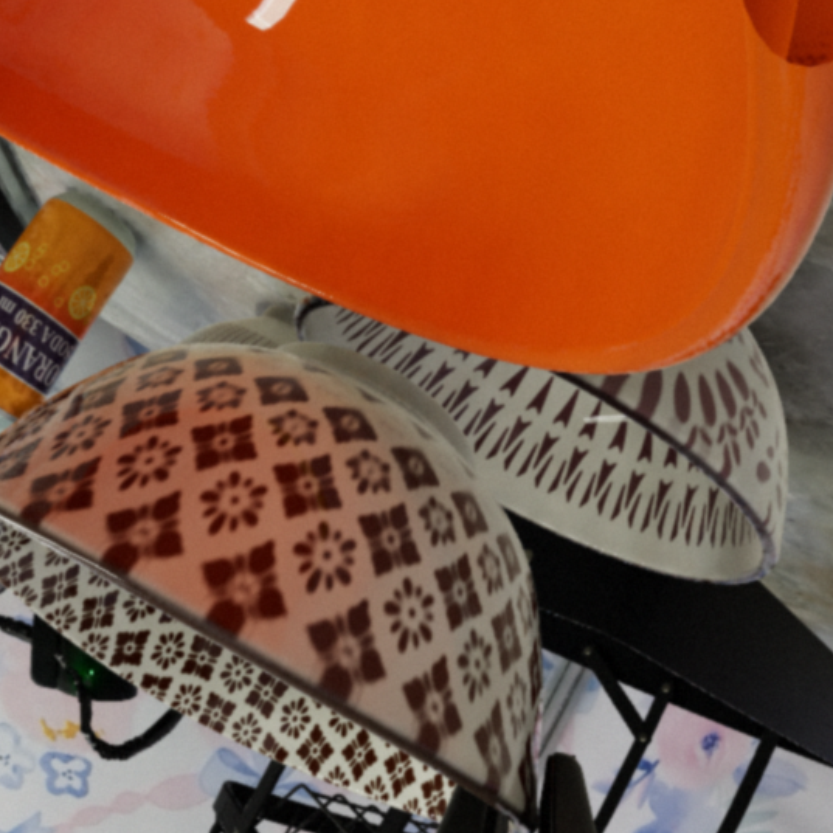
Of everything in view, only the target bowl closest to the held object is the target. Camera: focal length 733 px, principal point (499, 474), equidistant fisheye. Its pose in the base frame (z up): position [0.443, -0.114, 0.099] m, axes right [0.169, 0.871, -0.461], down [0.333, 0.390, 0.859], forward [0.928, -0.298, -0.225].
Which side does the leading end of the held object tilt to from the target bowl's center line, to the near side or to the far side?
Far side

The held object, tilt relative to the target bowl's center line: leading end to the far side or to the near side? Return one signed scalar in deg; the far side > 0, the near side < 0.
19

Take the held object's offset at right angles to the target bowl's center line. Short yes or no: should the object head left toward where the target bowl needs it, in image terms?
No

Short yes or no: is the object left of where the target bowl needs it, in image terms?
Yes

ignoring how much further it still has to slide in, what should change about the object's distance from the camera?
make it farther

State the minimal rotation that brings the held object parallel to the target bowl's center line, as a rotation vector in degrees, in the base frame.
[9, 17, 0]

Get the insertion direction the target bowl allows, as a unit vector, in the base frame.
[0.00, 0.00, -1.00]

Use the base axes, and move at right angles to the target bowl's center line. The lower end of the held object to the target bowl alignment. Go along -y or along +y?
+y

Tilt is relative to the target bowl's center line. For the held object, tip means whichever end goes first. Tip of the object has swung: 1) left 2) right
1

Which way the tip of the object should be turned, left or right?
It should be turned to the right.

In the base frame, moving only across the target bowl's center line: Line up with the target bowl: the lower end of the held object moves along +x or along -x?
+x

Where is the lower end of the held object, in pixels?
(362, 431)

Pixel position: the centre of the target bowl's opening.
(523, 460)

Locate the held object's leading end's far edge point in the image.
(345, 484)

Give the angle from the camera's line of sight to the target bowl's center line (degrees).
75°

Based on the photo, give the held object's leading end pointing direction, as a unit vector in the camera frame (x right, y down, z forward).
[0.35, -0.78, 0.53]

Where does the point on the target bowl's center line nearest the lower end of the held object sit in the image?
(496, 511)

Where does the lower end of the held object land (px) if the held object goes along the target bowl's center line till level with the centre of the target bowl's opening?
(392, 379)
